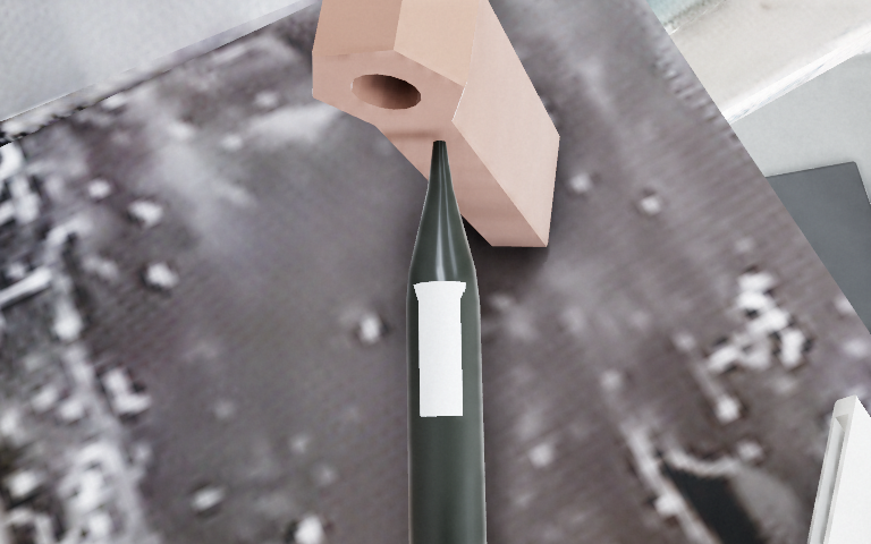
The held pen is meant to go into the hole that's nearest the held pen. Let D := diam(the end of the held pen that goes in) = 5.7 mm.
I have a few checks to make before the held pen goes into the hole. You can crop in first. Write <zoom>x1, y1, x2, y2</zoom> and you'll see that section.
<zoom>250, 0, 620, 370</zoom>
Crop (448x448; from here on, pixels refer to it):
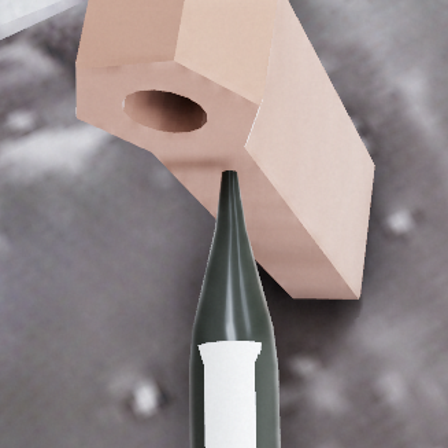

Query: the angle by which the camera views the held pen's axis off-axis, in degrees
71°

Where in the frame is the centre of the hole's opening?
[164, 112]

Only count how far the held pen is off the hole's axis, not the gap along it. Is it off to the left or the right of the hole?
right

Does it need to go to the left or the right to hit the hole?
left

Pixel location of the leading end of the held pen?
[229, 172]

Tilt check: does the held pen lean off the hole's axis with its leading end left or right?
left

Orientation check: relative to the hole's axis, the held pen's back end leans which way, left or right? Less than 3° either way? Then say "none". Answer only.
right

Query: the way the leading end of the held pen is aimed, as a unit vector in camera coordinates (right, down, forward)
[-0.02, -0.98, 0.18]

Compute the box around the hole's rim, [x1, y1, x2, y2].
[121, 90, 207, 132]

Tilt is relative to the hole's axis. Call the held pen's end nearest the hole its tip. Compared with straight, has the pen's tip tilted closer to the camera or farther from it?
Closer to the camera.

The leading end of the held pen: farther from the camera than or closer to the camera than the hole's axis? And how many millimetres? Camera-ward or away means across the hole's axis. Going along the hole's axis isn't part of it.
farther, 7.9 mm

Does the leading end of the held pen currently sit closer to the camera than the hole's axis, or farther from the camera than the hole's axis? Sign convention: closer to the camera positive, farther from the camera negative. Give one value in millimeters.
-7.9

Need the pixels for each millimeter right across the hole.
10.7

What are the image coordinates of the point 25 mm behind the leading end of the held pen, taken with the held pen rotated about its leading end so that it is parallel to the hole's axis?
[192, 414]

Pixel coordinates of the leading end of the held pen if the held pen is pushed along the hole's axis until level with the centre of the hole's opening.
[231, 160]

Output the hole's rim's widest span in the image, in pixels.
87 px

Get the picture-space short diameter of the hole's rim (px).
40 px

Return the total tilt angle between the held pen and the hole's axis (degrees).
11°
